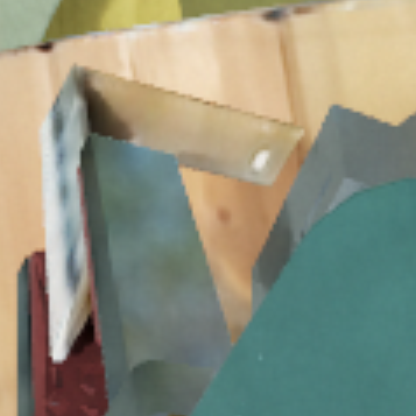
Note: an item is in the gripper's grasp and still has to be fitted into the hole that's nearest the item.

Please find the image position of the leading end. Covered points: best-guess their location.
[287, 157]
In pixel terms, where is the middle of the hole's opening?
[315, 206]
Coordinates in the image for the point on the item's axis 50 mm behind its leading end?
[109, 107]
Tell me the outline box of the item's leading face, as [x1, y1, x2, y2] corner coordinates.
[268, 126, 306, 188]
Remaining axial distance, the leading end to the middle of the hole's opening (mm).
12.3 mm
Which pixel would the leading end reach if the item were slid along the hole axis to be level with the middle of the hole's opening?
[330, 172]
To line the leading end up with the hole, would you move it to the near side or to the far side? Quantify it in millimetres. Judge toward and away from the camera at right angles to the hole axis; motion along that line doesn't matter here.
Unclear from this view: probably between 2.0 mm to the far side and 16.0 mm to the far side. A closer look or another angle would help.
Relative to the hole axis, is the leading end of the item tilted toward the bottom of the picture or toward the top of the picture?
up
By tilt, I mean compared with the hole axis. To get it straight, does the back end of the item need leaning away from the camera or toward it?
Away from the camera
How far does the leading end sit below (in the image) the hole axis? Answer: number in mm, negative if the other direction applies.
-9.3
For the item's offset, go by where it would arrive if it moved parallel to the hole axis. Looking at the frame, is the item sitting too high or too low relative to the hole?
Too high
